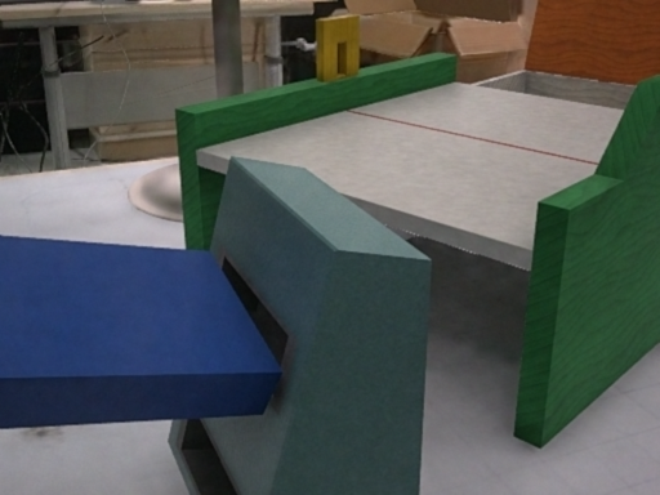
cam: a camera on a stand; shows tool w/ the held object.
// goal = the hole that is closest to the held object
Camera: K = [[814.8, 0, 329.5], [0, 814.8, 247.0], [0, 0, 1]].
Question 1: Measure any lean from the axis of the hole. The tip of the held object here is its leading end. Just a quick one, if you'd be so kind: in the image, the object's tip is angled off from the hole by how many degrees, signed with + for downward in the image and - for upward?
-2°

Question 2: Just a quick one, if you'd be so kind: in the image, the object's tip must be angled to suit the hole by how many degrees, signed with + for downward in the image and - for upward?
+2°

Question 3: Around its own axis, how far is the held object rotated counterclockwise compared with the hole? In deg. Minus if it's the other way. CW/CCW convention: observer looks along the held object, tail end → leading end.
-13

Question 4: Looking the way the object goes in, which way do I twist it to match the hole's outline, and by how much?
Counterclockwise, 13°

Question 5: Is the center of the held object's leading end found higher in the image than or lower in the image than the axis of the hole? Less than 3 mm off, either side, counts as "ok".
ok

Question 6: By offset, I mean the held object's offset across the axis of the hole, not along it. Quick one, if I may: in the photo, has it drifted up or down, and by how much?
Down, 2.0 mm

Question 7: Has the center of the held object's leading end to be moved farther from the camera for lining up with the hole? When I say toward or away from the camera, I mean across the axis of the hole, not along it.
yes

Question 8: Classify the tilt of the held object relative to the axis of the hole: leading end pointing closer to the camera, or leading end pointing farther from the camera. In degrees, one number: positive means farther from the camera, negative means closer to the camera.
8
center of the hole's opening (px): (246, 320)
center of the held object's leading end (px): (235, 327)
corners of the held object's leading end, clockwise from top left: (211, 250), (284, 372), (263, 415), (195, 291)
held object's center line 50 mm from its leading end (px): (38, 324)
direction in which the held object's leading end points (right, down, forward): [0.81, 0.07, 0.58]
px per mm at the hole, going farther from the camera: 1.4
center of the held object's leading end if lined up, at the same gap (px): (227, 319)
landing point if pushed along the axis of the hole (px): (254, 328)
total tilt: 8°
